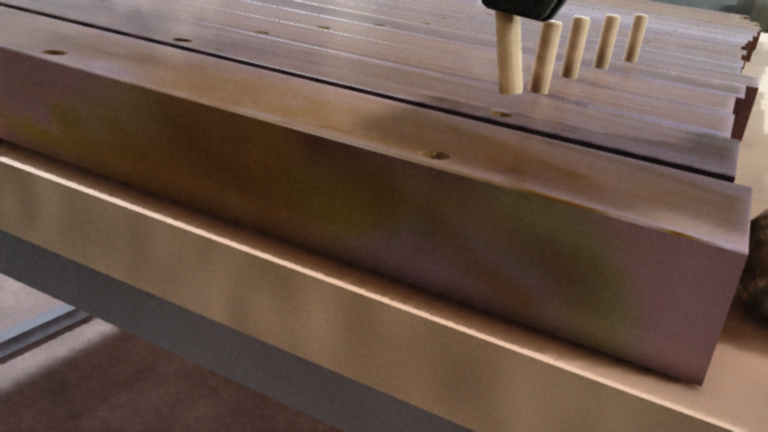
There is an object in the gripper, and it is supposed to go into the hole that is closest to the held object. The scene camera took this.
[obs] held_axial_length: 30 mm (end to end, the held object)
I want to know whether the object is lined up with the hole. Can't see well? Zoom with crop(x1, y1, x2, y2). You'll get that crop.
crop(430, 0, 580, 150)
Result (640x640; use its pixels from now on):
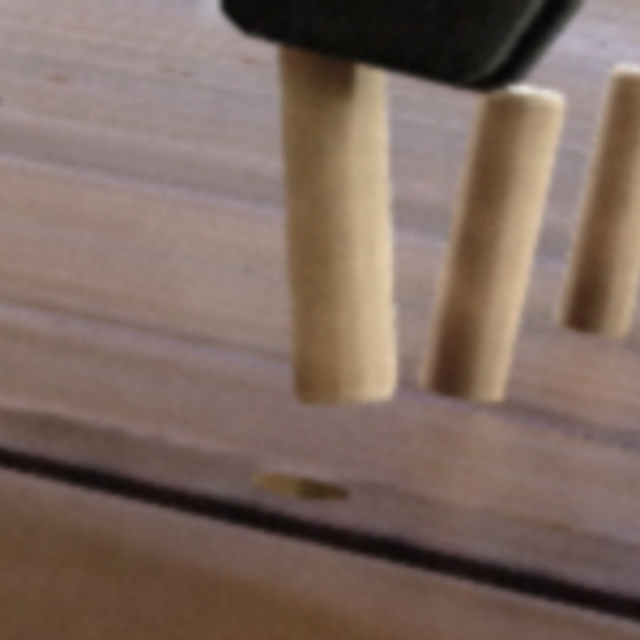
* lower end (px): (345, 402)
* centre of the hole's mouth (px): (300, 486)
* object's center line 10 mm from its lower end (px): (337, 215)
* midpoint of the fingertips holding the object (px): (365, 68)
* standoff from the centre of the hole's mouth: 4.1 mm
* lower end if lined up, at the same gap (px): (314, 412)
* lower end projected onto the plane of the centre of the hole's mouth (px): (330, 475)
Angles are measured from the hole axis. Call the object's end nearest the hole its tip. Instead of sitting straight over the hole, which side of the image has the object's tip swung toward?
Right
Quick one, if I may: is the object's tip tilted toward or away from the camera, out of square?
Toward
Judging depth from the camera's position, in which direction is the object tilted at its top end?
Away from the camera's position
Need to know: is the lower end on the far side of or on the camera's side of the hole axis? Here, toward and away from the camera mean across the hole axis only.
far side
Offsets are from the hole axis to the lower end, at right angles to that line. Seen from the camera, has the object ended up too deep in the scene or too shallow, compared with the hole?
Too deep
